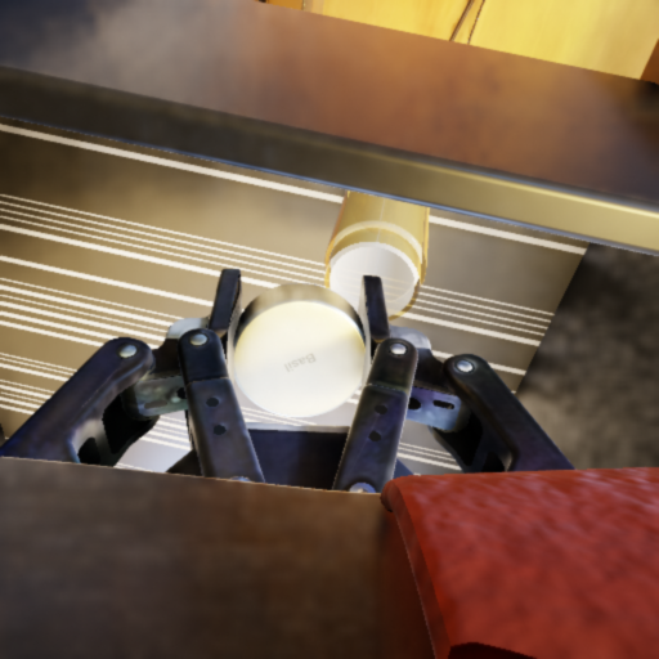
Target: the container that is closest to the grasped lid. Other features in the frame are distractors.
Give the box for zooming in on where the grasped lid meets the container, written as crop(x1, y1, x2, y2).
crop(170, 160, 500, 490)
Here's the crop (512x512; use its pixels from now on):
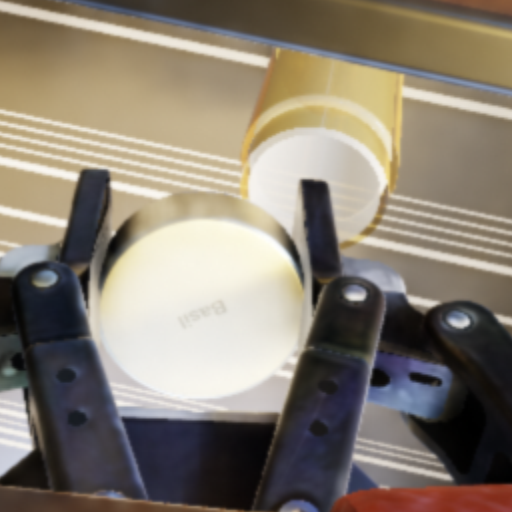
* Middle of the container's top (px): [317, 170]
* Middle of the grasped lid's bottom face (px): [201, 283]
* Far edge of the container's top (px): [300, 231]
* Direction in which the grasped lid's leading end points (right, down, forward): [-0.05, -0.46, 0.89]
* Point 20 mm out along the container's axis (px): [310, 211]
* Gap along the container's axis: 60.7 mm
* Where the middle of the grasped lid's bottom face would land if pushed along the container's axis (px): [245, 145]

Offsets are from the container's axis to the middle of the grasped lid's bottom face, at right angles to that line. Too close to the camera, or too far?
Too close.

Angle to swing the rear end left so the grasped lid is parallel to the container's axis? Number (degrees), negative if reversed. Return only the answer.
+10

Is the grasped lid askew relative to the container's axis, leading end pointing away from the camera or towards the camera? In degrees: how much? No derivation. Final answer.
Away, 12°

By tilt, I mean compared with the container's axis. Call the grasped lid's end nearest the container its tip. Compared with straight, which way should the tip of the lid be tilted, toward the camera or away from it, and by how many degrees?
Toward the camera, 12°
